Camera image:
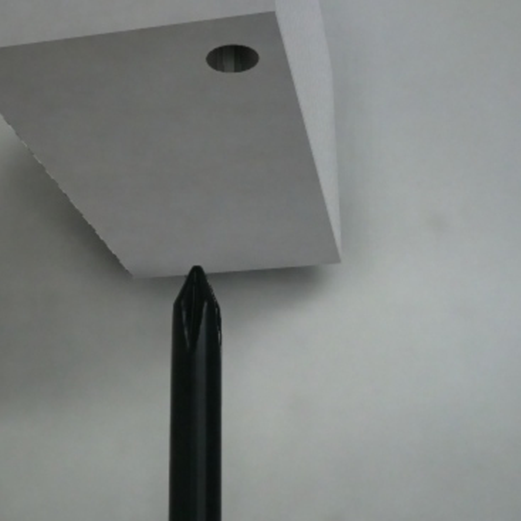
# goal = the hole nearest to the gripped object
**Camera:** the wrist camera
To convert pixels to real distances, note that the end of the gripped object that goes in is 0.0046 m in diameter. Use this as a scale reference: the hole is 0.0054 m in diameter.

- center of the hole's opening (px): (232, 59)
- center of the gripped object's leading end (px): (197, 266)
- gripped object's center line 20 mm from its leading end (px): (194, 489)
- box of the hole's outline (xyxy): [205, 44, 259, 72]
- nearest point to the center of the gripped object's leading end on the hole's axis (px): (235, 274)
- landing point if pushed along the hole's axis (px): (197, 47)
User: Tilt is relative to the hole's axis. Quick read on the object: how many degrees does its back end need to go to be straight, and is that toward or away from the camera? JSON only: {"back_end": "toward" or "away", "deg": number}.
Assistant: {"back_end": "toward", "deg": 3}
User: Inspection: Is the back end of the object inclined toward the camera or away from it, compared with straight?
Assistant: The back end is inclined 3° away from the camera.
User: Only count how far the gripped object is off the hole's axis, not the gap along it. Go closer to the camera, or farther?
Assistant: Farther.
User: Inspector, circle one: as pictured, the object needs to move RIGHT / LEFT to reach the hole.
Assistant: Right
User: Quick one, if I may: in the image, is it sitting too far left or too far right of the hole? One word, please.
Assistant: left
